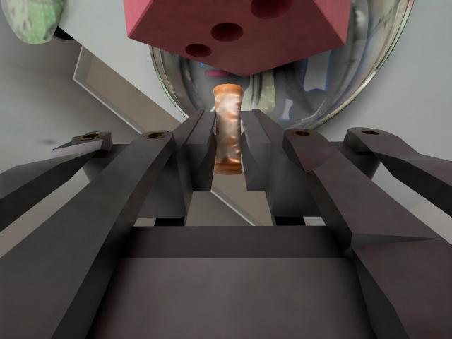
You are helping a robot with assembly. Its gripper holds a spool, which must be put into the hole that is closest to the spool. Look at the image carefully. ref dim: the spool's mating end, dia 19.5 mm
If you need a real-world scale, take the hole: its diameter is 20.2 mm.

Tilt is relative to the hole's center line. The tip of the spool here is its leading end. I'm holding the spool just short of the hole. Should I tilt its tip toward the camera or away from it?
Toward the camera.
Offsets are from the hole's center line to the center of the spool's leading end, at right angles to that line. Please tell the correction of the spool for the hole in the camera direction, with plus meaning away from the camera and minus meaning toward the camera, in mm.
+1.8 mm
